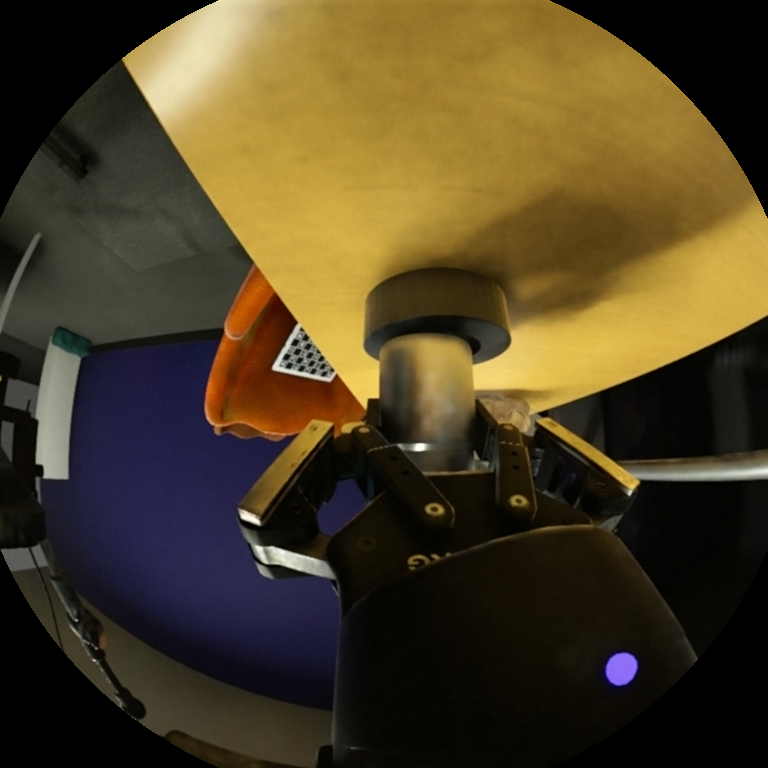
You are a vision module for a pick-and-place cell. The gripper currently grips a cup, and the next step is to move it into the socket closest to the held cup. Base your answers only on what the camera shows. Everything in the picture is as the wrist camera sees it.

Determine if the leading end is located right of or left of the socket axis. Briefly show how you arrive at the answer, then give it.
Leading end at (425, 344), socket at (437, 349)
Gap along the axis ≈ 2.5 mm
Pushed straight in, it lands at (425, 340)
Its miss has a component of 12.1 px left
Scale that way ≈ 1.63 px/mm
Offset = 12.1 / 1.63 = 7.4 mm
Answer: left
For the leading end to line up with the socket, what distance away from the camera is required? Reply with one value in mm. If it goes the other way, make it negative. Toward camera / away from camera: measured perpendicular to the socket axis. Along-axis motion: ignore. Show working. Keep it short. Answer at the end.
Leading end at (425, 344), socket at (437, 349)
Gap along the axis ≈ 2.5 mm
Pushed straight in, it lands at (425, 340)
Its miss has a component of 9.1 px toward the camera
Scale that way ≈ 0.58 px/mm
Offset = 9.1 / 0.58 = 15.7 mm
Answer: +15.7
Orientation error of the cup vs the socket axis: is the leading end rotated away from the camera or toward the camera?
toward
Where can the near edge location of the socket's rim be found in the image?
(437, 331)
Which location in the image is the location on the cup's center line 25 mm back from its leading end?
(426, 387)
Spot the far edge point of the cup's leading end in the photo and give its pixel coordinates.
(426, 354)
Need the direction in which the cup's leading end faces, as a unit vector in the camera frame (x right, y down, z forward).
[0.00, -0.99, 0.14]
